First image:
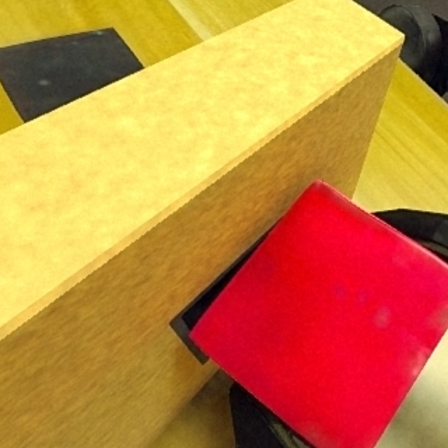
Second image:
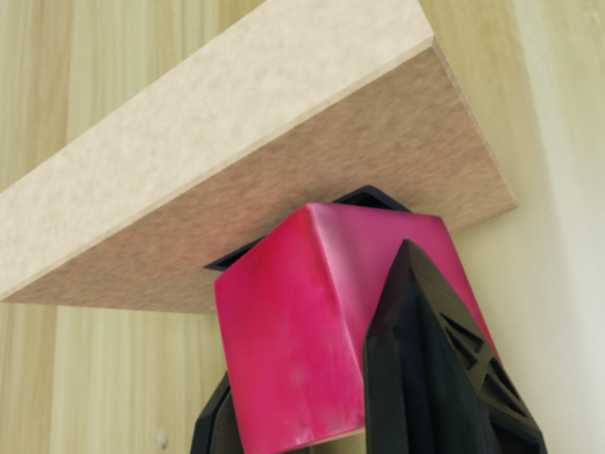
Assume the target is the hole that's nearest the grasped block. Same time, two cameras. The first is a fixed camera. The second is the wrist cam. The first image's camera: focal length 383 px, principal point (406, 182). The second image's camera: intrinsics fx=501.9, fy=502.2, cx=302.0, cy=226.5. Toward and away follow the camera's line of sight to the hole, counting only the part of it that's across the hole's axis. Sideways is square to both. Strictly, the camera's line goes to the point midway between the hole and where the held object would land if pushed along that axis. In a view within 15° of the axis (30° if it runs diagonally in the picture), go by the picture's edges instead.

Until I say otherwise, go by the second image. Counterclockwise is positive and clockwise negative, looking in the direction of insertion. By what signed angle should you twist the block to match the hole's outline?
-22°

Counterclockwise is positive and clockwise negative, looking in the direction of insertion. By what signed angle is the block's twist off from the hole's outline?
+22°

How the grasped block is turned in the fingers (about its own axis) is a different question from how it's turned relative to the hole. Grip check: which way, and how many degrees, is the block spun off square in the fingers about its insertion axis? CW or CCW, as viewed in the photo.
CCW 7°

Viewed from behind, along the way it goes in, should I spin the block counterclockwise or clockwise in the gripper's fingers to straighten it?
clockwise

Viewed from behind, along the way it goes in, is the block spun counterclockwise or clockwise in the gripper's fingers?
counterclockwise

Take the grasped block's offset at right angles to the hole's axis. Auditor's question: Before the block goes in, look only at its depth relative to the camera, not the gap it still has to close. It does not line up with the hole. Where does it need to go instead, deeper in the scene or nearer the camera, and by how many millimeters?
Deeper in the scene, 10 mm

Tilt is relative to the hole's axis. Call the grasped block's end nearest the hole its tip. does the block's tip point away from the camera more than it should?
yes

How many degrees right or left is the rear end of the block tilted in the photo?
2° left.

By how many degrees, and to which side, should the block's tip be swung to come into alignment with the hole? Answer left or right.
2 degrees, left

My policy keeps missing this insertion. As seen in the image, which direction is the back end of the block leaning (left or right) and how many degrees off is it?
Left, 2 degrees
